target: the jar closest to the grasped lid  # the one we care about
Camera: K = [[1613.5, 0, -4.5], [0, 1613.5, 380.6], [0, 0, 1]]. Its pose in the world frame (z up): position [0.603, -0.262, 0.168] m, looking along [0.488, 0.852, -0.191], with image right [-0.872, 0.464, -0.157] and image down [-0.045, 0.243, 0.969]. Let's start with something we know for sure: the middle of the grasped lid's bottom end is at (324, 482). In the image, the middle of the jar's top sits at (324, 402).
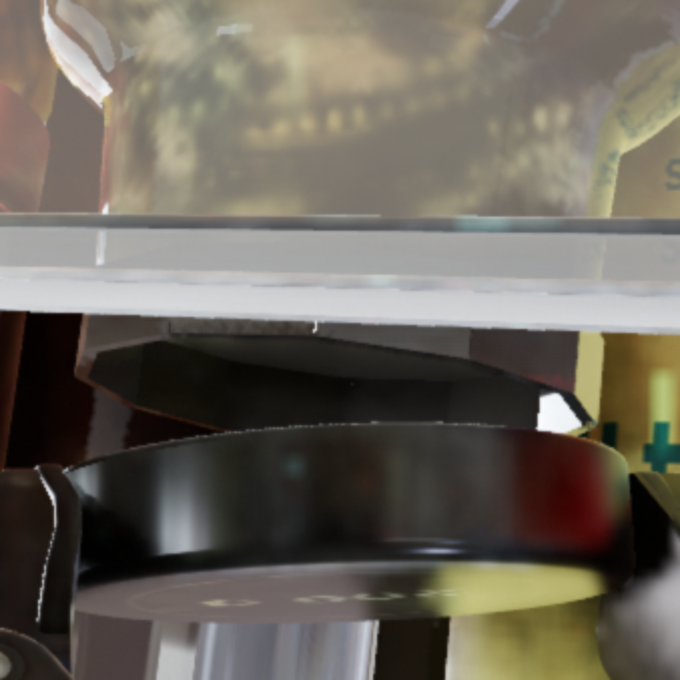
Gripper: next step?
Tilt the grasped lid's rear end 10 deg left, pivoting on its leading end. Shift the grasped lid 1.0 mm left and 4.3 mm towards the camera. Then push it straight on.

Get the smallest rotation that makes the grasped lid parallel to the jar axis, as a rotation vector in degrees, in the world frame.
[2, 10, 0]

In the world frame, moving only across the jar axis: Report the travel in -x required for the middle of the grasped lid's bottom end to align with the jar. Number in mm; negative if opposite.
0.4

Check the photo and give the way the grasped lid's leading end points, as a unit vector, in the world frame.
[0.17, -0.04, -0.98]
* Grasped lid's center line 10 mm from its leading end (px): (330, 578)
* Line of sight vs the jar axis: 78 deg
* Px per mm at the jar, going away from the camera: 2.0
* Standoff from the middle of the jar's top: 7.4 mm
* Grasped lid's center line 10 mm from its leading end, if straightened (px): (313, 577)
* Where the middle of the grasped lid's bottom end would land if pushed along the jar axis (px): (333, 412)
